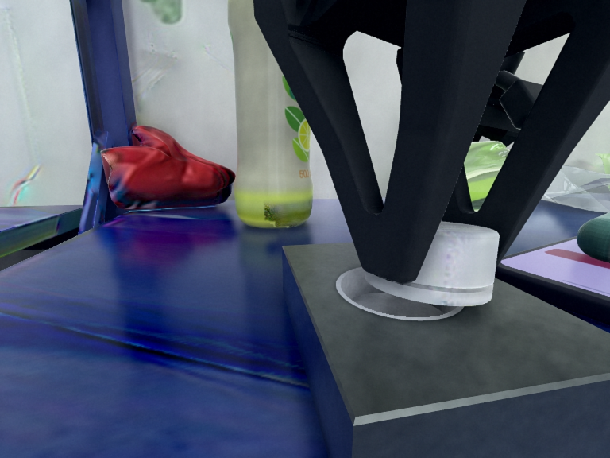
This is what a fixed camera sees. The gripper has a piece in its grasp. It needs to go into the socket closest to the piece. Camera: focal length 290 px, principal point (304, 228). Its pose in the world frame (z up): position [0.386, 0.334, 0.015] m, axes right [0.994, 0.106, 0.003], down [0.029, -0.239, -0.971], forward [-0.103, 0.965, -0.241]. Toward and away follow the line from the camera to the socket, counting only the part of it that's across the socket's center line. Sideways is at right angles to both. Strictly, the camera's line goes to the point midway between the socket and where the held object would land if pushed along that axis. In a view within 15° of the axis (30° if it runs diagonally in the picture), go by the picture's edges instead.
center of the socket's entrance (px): (396, 287)
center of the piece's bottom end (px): (423, 283)
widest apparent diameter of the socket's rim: 120 px
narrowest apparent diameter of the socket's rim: 48 px
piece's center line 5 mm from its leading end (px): (425, 265)
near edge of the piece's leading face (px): (424, 302)
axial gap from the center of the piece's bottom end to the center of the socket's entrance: 3.0 mm
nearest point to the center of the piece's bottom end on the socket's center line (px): (397, 277)
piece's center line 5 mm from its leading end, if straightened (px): (425, 265)
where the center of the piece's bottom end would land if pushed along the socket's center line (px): (422, 293)
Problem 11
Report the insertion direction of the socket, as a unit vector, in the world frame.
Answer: [0.00, 0.00, -1.00]
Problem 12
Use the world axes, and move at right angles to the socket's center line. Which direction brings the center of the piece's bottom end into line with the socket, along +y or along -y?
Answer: +y
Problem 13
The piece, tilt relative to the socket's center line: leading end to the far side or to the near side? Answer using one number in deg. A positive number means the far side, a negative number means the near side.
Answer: -7.0
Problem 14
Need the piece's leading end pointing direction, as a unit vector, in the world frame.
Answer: [-0.04, -0.12, -0.99]
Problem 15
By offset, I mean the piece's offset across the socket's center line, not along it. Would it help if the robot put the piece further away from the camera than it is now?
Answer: Yes
